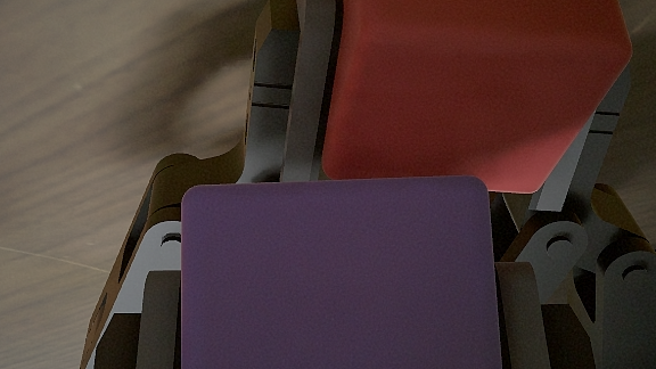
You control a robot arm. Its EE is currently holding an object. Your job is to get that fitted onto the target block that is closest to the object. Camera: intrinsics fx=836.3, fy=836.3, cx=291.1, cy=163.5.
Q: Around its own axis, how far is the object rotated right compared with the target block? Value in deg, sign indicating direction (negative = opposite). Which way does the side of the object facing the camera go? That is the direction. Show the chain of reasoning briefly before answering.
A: Across its leading end, its midline runs from (205, 206) to (465, 197)
Matched to the target block, that would run from (203, 202) to (460, 201)
So it's rolled about 10° left
Answer: -10
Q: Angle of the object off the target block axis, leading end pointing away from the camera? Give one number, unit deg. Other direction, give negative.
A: -22
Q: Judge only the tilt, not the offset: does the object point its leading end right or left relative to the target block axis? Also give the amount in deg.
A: 2° right
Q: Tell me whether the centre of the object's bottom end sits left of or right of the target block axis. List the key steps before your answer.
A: Leading end at (334, 202), target block at (465, 127)
Gap along the axis ≈ 13.6 mm
Pushed straight on, it lands at (332, 132)
Its miss has a component of 132.6 px left
Scale that way ≈ 6.12 px/mm
Offset = 132.6 / 6.12 = 21.7 mm
Answer: left
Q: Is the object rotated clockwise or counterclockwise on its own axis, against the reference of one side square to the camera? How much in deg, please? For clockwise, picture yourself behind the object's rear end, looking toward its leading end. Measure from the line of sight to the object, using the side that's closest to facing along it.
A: 0°
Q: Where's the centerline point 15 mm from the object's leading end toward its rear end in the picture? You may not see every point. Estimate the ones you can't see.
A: (337, 299)
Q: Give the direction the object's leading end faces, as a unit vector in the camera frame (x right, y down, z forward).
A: [-0.03, -0.98, 0.21]
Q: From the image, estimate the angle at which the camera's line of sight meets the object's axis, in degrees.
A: 81
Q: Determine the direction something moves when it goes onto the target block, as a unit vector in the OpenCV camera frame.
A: [0.00, -0.83, 0.56]
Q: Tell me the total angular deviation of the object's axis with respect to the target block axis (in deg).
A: 22
